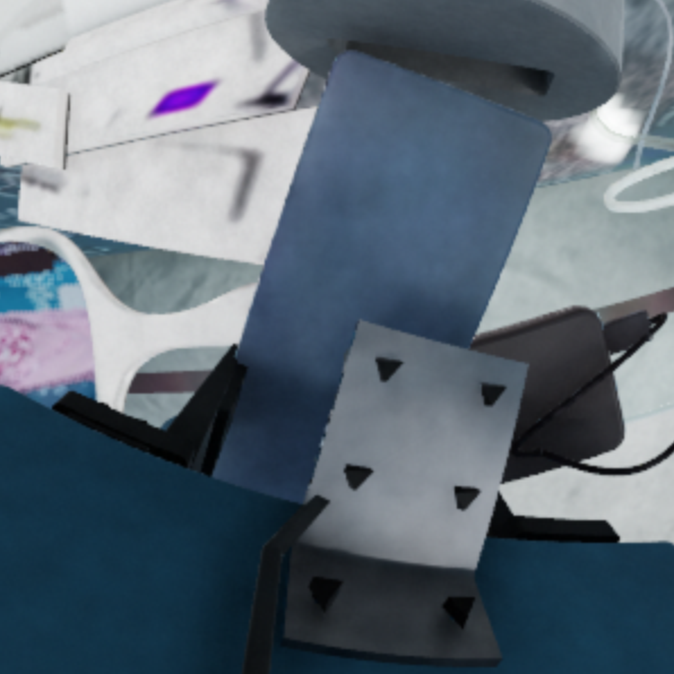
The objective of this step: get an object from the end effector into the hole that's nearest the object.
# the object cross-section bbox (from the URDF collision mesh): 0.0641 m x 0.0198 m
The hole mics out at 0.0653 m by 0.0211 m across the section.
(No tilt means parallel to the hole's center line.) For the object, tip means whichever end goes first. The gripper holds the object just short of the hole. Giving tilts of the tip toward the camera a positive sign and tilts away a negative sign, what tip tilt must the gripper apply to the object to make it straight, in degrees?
-12.8°
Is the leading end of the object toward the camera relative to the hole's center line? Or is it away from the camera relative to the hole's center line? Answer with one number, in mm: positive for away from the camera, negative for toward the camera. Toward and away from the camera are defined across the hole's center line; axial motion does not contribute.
-2.4
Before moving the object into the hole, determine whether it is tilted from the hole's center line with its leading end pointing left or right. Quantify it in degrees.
right, 8.7 deg
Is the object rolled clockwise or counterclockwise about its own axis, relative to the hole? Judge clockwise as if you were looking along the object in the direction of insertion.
clockwise
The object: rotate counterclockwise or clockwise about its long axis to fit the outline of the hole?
counterclockwise
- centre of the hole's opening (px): (439, 66)
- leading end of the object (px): (447, 87)
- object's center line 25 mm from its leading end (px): (417, 170)
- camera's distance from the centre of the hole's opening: 15.2 cm
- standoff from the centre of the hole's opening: 6.5 mm
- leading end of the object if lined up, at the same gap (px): (435, 87)
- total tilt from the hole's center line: 15.5 deg
